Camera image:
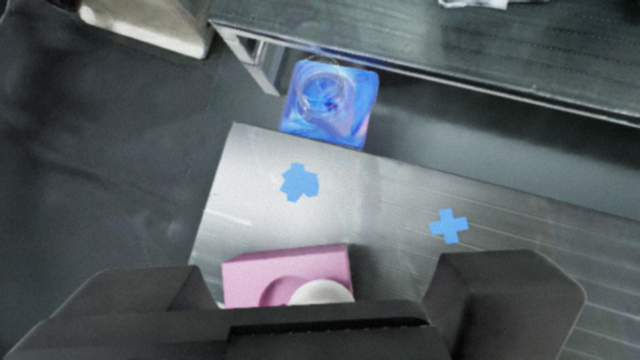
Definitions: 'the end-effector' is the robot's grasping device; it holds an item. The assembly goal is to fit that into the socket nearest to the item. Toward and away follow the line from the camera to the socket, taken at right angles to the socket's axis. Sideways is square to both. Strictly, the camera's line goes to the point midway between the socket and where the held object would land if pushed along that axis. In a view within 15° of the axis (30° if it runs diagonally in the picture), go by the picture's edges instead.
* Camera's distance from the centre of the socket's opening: 18.4 cm
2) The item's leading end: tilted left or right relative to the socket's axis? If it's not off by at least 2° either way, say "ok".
Left
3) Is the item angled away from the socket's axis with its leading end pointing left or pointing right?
Left
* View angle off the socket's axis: 23.8°
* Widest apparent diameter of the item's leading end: 70 px
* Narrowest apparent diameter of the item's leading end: 67 px
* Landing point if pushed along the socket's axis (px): (322, 309)
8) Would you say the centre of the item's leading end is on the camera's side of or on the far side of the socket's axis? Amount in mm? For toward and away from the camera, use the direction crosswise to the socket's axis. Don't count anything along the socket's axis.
Camera's side, 9 mm
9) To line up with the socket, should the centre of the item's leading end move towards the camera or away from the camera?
Away
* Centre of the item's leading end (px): (322, 312)
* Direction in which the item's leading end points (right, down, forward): [-0.02, -0.06, 1.00]
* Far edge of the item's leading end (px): (309, 344)
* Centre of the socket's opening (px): (292, 311)
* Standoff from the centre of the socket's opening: 5 mm
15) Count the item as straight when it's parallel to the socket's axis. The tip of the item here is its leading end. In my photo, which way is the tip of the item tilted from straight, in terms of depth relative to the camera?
Toward the camera
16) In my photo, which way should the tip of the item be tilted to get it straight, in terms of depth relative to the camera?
Away from the camera
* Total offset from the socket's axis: 19 mm
